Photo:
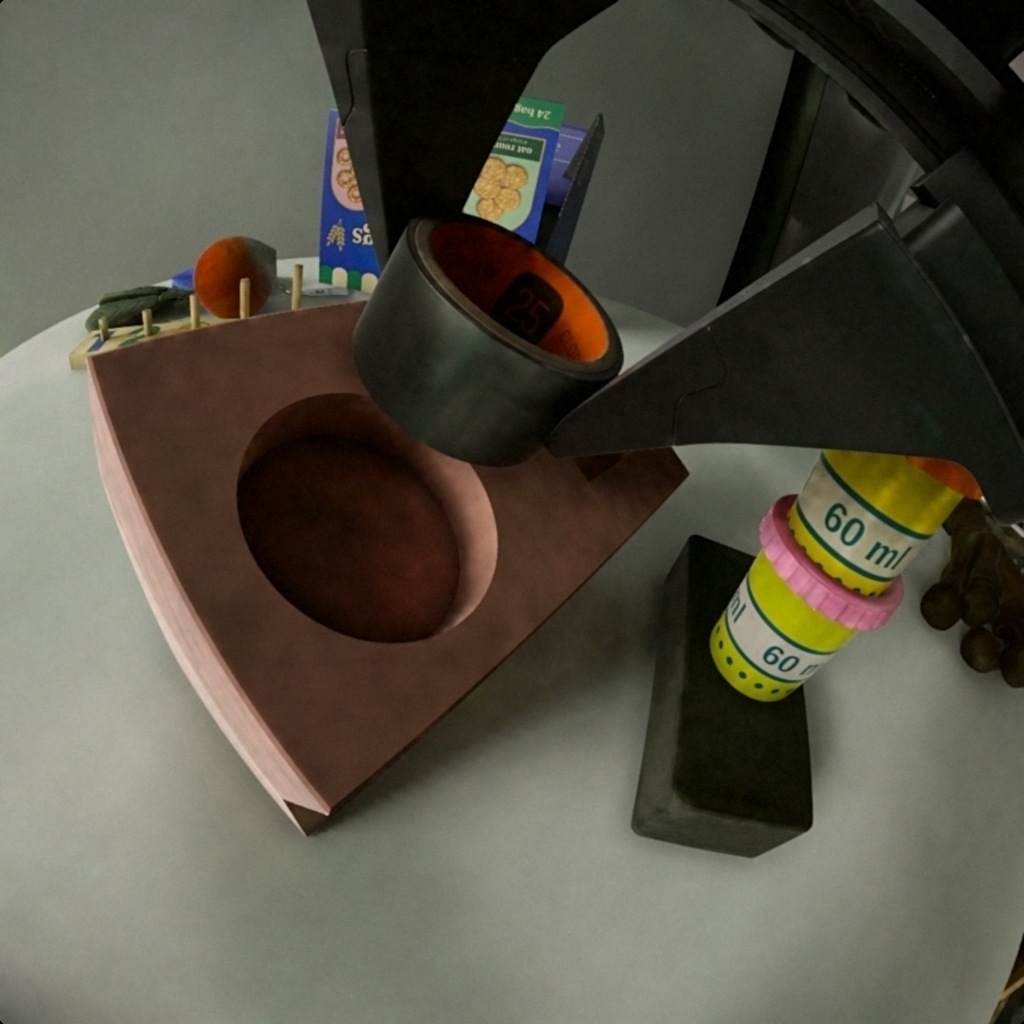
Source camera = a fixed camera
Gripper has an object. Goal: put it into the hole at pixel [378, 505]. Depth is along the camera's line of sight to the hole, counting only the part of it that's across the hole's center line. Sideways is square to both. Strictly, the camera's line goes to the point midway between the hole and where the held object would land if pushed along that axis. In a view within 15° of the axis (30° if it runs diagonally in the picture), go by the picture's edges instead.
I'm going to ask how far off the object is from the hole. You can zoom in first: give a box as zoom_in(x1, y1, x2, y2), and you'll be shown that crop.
zoom_in(170, 240, 700, 770)
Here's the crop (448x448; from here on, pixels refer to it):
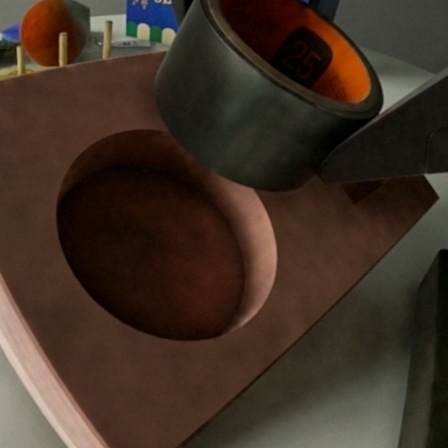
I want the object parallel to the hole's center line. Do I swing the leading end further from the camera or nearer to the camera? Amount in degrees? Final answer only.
1° further
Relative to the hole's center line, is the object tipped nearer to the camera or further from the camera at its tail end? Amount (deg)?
1° further
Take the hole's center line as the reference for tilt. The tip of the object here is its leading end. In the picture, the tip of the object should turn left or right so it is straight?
left
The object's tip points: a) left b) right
b
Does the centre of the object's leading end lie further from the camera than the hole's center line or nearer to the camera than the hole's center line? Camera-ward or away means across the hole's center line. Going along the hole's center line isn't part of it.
Further
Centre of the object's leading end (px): (243, 115)
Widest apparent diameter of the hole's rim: 236 px
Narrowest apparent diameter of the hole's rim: 192 px
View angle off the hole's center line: 36°
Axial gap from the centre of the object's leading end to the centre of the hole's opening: 11.5 mm
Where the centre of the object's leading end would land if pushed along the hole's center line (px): (221, 142)
